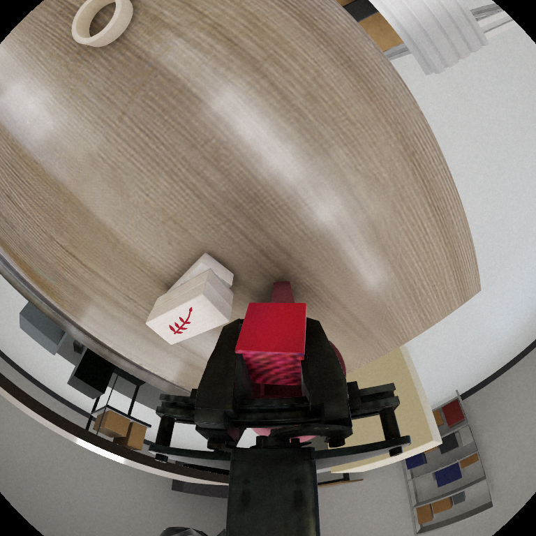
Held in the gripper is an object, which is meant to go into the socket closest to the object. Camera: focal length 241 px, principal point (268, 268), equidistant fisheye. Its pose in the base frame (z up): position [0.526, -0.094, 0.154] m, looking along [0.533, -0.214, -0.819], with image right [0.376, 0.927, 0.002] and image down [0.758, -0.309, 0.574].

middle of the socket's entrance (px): (286, 370)
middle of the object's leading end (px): (278, 360)
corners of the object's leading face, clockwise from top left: (257, 338), (306, 339), (304, 386), (246, 382)
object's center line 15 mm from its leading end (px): (276, 343)
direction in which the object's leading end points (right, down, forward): [0.11, 0.83, 0.55]
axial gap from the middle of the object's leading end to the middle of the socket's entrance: 12.8 mm
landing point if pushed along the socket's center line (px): (280, 372)

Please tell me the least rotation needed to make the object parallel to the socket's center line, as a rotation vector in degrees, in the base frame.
[0, 1, 0]

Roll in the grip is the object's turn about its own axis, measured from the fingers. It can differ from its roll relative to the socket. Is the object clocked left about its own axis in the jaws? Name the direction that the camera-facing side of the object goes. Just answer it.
yes

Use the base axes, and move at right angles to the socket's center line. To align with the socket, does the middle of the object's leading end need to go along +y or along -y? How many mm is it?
3.3 mm +y

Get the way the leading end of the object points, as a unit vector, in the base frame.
[0.96, -0.27, 0.02]

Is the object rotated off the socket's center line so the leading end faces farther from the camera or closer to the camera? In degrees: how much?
1° closer

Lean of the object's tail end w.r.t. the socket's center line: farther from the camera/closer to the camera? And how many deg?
1° farther

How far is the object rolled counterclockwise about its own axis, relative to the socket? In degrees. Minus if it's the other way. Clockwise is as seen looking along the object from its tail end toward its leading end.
-8

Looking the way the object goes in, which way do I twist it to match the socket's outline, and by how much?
Counterclockwise, 8°

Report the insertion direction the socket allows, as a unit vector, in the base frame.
[0.96, -0.27, 0.00]
